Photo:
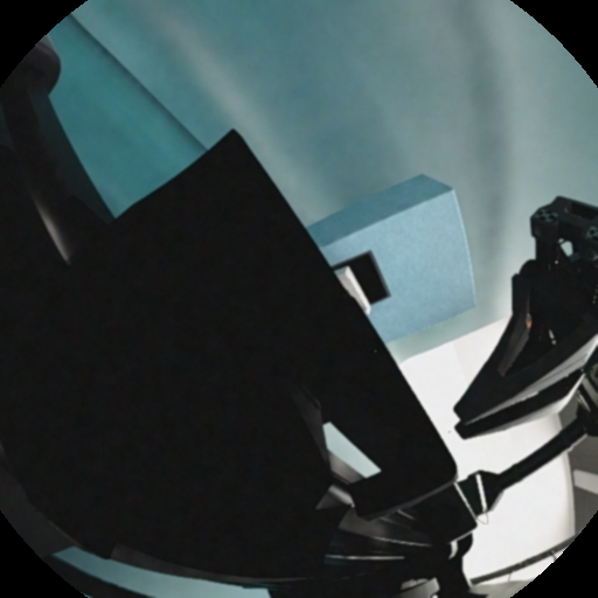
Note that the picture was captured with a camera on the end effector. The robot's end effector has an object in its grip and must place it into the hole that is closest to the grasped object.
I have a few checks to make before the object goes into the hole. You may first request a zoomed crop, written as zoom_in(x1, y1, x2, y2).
zoom_in(230, 190, 420, 380)
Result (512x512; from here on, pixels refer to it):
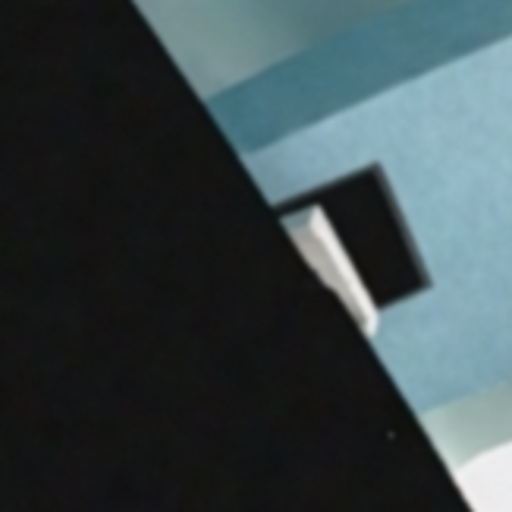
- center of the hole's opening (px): x=305, y=271
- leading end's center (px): x=262, y=292
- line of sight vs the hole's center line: 34°
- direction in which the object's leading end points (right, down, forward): [0.33, -0.57, 0.75]
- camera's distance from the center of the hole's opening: 10.2 cm
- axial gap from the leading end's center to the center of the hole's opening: 6.4 mm
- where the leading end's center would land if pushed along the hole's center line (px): x=261, y=267
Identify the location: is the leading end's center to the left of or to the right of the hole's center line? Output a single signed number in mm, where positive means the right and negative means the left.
-6.4
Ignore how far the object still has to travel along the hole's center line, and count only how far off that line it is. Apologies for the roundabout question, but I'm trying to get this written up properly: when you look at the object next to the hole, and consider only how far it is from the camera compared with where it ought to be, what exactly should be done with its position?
Move it farther from the camera
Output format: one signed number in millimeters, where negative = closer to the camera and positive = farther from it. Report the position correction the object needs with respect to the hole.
1.3
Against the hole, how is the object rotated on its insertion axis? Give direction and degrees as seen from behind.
Anticlockwise 4°
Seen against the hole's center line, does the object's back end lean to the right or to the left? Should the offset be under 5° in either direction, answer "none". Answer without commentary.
left
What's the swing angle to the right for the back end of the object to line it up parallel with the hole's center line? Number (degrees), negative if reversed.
14
